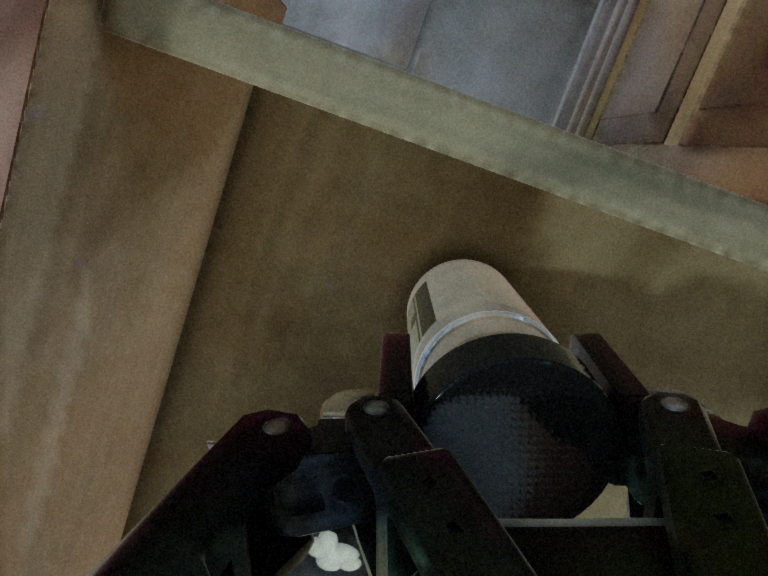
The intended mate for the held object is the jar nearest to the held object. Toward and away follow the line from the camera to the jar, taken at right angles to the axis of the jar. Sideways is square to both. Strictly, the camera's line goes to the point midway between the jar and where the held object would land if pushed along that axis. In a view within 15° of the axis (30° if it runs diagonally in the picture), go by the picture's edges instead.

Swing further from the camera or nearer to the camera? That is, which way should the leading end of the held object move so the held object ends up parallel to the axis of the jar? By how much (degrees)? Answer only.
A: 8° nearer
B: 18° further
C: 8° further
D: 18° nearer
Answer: C
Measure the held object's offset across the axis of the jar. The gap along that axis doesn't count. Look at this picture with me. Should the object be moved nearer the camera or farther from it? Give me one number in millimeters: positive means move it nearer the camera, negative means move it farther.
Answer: -3.2 mm
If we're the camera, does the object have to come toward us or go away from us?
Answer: away from us
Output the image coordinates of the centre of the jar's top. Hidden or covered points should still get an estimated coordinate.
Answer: (500, 406)
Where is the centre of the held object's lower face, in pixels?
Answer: (503, 422)
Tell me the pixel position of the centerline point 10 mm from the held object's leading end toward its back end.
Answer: (513, 448)
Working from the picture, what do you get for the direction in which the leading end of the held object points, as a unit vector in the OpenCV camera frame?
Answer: [-0.03, -0.35, 0.94]
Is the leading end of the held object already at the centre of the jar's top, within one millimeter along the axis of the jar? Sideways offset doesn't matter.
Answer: no
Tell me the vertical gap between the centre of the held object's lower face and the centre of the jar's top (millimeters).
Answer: 15.0
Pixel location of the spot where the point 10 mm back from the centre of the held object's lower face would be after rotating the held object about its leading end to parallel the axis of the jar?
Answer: (511, 442)
